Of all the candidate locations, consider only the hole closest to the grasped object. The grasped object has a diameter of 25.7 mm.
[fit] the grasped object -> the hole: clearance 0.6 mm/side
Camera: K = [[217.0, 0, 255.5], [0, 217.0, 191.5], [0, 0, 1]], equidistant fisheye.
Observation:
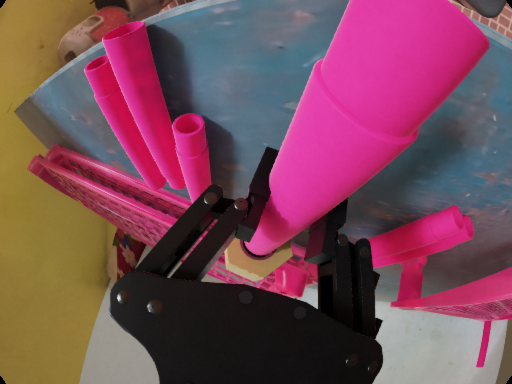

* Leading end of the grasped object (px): x=260, y=239
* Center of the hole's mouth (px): x=259, y=241
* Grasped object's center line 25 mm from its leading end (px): x=266, y=231
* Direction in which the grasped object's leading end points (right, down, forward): [-0.14, 0.40, 0.91]
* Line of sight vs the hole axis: 16°
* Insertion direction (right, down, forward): [-0.16, 0.43, 0.89]
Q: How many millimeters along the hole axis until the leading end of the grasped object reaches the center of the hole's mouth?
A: Can't tell exactly from this far: roughly 0 to 17 mm. A closer look would settle it.
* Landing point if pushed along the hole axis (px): x=259, y=240
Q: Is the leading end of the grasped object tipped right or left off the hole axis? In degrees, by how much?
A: 1° right
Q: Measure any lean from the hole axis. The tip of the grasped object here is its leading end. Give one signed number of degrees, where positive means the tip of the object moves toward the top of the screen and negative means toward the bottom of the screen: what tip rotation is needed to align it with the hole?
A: -2
